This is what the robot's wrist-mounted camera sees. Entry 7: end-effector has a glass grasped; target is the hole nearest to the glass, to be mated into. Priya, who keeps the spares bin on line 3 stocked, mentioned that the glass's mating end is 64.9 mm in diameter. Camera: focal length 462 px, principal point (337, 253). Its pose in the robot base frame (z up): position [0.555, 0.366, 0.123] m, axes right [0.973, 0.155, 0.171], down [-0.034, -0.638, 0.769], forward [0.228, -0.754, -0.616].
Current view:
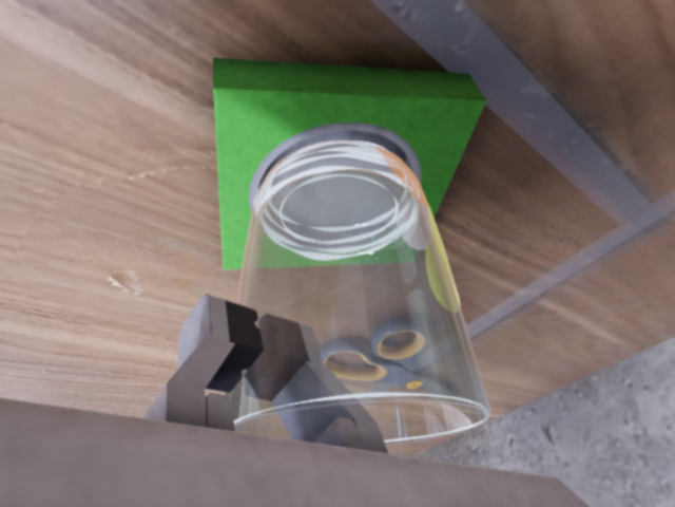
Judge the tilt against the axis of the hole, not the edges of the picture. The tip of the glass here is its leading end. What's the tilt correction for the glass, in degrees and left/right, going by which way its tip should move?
8° left
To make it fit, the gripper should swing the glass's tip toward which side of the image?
Left
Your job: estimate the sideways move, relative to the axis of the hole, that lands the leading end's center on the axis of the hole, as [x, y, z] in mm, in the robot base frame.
[2.3, -9.9, 0.0]
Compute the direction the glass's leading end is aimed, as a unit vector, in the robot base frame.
[0.08, 0.17, -0.98]
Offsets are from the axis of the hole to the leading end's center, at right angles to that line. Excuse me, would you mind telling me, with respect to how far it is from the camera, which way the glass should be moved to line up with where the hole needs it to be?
Farther from the camera
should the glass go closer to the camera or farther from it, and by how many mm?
farther from the camera, 10.1 mm
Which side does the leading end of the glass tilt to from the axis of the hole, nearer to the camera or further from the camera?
Nearer
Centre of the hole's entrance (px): (336, 195)
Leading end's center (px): (337, 188)
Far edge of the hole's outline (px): (349, 243)
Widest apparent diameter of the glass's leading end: 143 px
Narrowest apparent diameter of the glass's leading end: 89 px
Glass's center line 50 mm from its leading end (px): (347, 305)
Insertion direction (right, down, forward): [-0.17, -0.77, 0.62]
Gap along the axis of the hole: 6.3 mm
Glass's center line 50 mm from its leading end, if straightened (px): (364, 292)
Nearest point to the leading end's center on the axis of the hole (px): (339, 206)
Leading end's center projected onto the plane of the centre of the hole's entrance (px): (335, 177)
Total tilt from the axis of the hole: 11°
